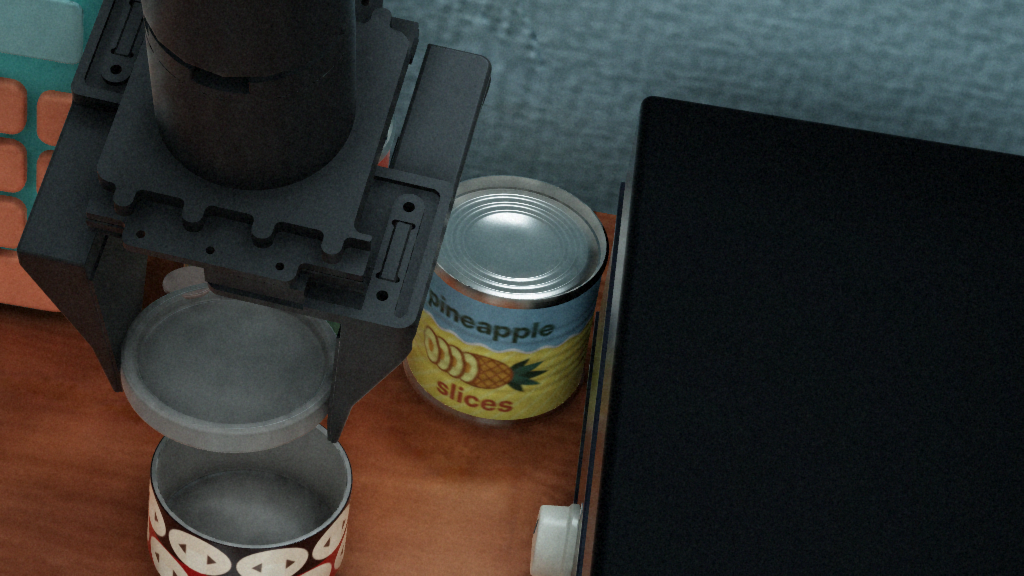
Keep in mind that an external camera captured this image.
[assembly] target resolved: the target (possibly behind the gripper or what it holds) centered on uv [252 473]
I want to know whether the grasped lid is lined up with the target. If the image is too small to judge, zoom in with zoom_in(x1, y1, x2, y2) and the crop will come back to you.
zoom_in(60, 186, 450, 576)
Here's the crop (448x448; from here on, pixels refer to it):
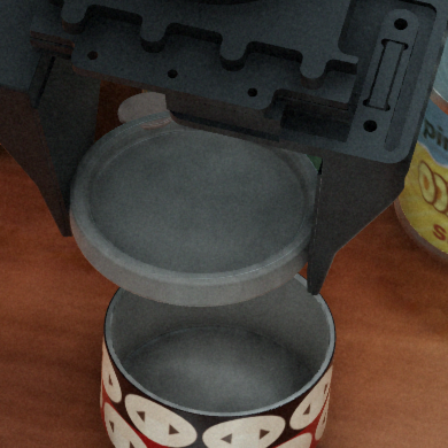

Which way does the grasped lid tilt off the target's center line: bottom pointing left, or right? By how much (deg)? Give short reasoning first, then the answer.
Bottom at [196, 217]
10 mm back along its center line: [198, 190]
If it were straight, that would be at [198, 190]
The difference has a component of 0.5 px left
At about 3.81 px/mm, that's 0.5 / 3.81 = 0.1 mm
Its back end leans asin(0.1 / 10) = 1° that way, so its bottom points right
Final answer: right, 1°

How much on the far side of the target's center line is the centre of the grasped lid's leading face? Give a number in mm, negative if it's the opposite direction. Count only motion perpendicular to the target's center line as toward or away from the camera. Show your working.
Bottom at [196, 217], target at [220, 329]
Gap along the axis ≈ 31.7 mm
Pushed straight on, it lands at [190, 300]
Its miss has a component of 27.6 px away from the camera
Scale that way ≈ 2.68 px/mm
Offset = 27.6 / 2.68 = 10.3 mm
Final answer: +10.3

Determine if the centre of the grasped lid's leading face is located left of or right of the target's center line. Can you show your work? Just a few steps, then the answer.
Bottom at [196, 217], target at [220, 329]
Gap along the axis ≈ 31.7 mm
Pushed straight on, it lands at [190, 300]
Its miss has a component of 32.2 px left
Scale that way ≈ 3.7 px/mm
Offset = 32.2 / 3.7 = 8.7 mm
Final answer: left
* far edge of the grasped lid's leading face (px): [204, 132]
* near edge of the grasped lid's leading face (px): [189, 307]
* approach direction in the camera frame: [-0.12, 0.73, 0.67]
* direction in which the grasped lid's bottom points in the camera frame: [-0.11, 0.74, 0.67]
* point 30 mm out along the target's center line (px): [227, 252]
